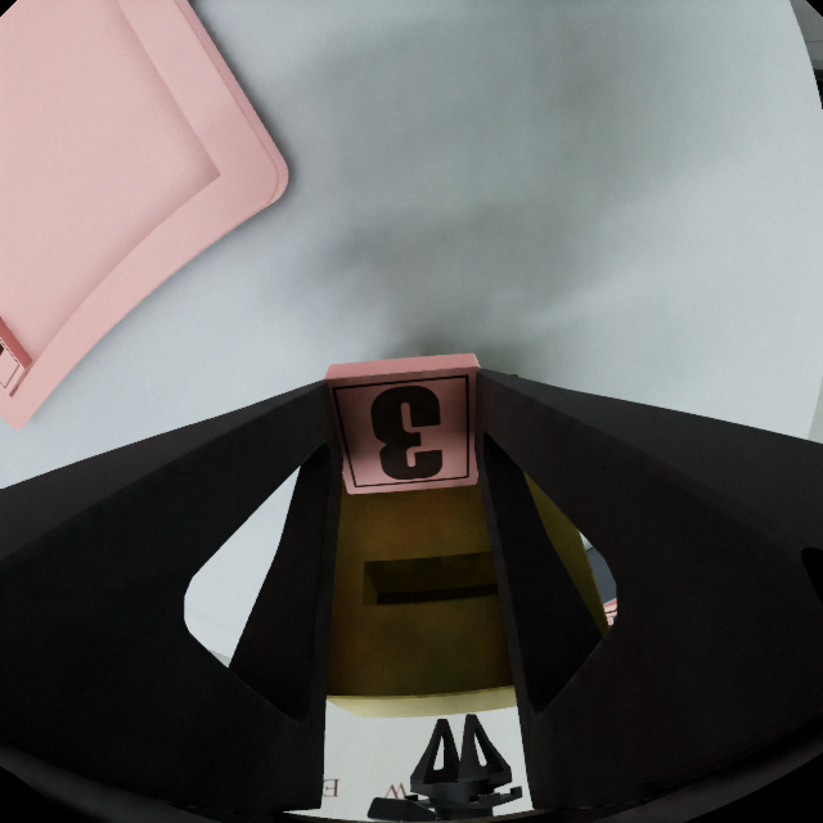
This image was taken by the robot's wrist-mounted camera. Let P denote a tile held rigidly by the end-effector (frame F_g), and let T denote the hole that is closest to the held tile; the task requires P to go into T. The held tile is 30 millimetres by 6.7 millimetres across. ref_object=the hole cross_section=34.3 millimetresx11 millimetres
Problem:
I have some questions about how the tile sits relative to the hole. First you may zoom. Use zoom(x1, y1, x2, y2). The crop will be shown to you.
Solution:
zoom(240, 360, 580, 700)
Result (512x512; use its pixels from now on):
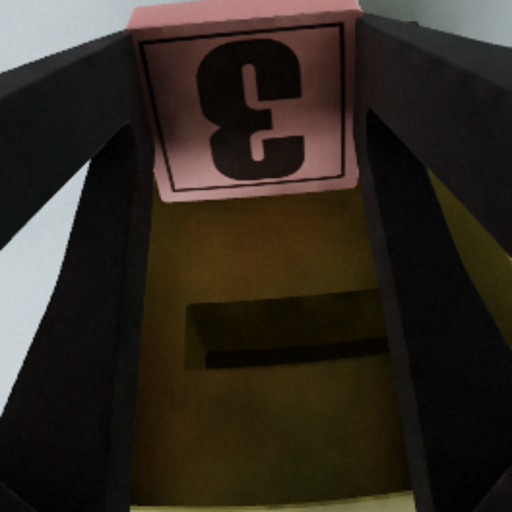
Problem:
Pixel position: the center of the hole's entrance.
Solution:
(303, 328)
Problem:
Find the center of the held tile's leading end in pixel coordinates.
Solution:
(258, 181)
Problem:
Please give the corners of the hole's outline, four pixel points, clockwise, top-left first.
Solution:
(186, 303), (414, 283), (428, 347), (183, 370)
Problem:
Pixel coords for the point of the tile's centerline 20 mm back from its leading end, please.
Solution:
(248, 73)
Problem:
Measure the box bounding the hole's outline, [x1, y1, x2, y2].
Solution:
[183, 283, 428, 370]
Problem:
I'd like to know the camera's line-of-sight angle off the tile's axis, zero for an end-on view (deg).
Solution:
47
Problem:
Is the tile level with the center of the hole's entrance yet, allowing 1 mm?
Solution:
no
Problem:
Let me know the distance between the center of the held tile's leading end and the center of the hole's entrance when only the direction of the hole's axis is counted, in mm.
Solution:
8.0
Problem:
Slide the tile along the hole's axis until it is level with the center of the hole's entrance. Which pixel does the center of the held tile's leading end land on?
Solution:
(263, 213)
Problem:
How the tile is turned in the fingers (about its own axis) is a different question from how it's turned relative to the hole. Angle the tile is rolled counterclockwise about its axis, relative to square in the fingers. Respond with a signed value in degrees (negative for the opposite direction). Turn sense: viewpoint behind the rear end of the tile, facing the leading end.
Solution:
1
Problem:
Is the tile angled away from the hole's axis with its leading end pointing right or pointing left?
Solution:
left
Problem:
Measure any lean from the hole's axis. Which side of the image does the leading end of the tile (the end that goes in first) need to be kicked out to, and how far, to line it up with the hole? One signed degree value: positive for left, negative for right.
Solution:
-2°
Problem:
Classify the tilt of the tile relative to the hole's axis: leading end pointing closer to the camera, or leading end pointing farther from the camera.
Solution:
closer
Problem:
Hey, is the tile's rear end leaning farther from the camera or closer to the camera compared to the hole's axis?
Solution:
farther
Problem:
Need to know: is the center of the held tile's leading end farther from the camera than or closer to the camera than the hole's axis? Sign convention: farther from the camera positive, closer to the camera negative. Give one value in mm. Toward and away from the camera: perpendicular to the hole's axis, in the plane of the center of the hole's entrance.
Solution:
22.1
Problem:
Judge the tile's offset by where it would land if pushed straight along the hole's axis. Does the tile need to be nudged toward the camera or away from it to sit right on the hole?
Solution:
Toward it
